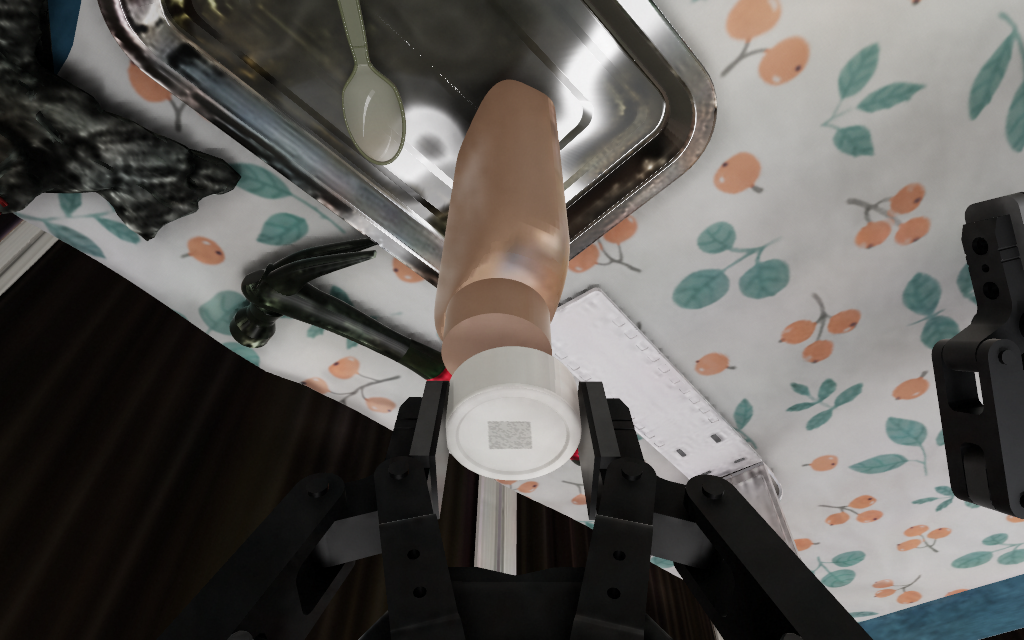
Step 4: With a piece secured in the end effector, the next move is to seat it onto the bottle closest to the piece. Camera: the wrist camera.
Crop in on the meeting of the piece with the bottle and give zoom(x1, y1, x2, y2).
zoom(430, 220, 700, 490)
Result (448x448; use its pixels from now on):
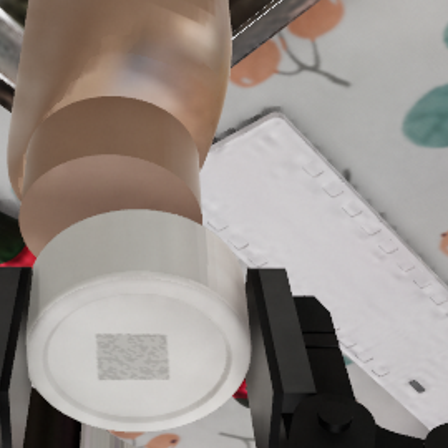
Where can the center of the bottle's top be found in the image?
(110,224)
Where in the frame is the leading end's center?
(136,291)
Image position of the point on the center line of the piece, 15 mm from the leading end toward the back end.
(137,349)
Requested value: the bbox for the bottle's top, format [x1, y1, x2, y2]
[19, 155, 202, 286]
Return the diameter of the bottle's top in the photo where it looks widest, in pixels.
183 px
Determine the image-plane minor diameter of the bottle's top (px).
131 px
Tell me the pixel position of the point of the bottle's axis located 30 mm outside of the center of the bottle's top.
(106,343)
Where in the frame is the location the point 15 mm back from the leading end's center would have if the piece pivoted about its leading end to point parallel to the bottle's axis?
(136,353)
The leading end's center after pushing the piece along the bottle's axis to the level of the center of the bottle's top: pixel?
(137,237)
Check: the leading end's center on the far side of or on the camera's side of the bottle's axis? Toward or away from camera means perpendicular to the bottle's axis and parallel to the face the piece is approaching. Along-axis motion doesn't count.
Far side
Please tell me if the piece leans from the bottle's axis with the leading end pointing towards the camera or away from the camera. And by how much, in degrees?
Away, 5 degrees
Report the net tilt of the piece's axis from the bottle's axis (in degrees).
5 degrees
